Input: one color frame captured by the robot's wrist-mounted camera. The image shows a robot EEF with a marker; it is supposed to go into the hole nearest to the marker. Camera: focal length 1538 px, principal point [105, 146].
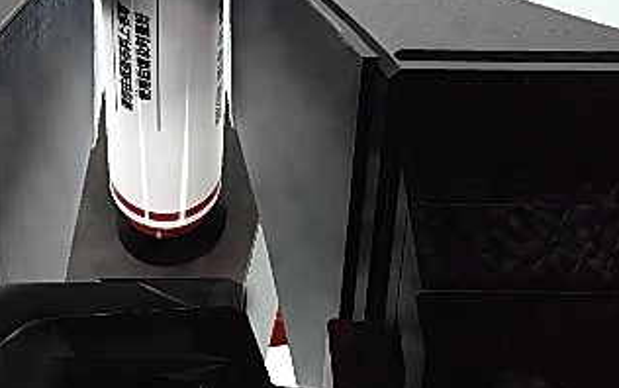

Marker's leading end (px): [164, 203]
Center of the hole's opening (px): [171, 217]
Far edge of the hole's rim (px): [157, 173]
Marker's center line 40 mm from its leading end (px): [164, 35]
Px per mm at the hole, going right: 6.9
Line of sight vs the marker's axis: 30°
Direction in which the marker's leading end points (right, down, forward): [0.03, 0.54, 0.84]
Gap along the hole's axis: 4.1 mm
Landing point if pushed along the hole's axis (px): [169, 218]
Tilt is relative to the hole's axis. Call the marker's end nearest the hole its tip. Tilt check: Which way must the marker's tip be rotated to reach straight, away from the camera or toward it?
The tip must be rotated 4° toward the camera.
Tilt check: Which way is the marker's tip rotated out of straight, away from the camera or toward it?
The tip is rotated 4° away from the camera.
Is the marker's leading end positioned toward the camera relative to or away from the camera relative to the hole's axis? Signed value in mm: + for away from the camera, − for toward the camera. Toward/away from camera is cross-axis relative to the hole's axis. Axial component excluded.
0.0
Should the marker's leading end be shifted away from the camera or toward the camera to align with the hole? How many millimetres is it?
0.0 mm
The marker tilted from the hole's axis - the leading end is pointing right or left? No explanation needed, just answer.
Left
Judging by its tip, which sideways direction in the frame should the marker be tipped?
Right
